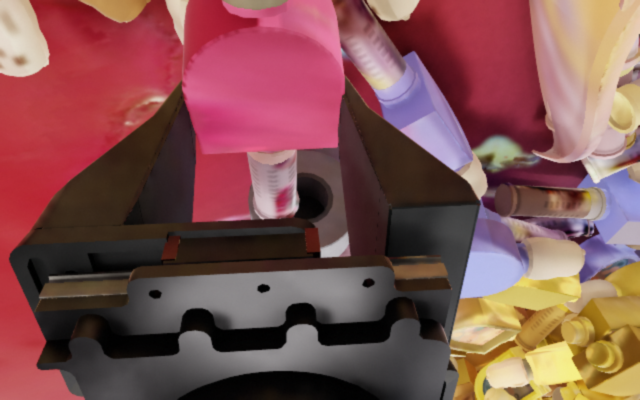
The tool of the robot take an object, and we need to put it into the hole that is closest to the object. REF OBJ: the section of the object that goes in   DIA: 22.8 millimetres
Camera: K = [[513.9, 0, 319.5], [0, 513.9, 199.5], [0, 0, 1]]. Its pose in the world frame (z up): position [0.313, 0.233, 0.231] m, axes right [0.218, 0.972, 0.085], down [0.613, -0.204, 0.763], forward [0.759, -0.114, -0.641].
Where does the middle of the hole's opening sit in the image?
[304, 197]
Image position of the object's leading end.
[276, 202]
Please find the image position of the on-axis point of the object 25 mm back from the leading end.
[274, 180]
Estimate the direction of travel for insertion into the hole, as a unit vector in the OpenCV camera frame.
[-0.05, 0.43, 0.90]
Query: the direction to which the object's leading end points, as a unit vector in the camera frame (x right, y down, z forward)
[-0.04, 0.43, 0.90]
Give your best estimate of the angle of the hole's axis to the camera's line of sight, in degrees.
26
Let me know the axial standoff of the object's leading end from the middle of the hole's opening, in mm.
1
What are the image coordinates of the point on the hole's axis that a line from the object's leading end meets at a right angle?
[304, 196]
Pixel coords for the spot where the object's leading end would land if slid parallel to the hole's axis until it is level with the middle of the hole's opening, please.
[276, 204]
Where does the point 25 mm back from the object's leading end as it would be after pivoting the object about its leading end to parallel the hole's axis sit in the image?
[274, 179]
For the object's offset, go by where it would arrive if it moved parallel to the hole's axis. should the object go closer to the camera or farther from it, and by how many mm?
farther from the camera, 3 mm
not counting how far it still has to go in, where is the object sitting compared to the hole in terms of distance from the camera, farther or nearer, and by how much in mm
nearer, 3 mm
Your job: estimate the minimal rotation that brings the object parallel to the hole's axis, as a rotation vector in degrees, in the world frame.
[0, 0, 0]
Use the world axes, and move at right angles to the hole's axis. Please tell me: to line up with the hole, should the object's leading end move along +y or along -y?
+y
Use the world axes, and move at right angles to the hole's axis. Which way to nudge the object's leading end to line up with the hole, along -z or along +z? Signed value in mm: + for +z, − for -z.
-3
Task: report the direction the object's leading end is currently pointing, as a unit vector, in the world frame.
[0.94, -0.23, -0.26]
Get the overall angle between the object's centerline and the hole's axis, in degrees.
1
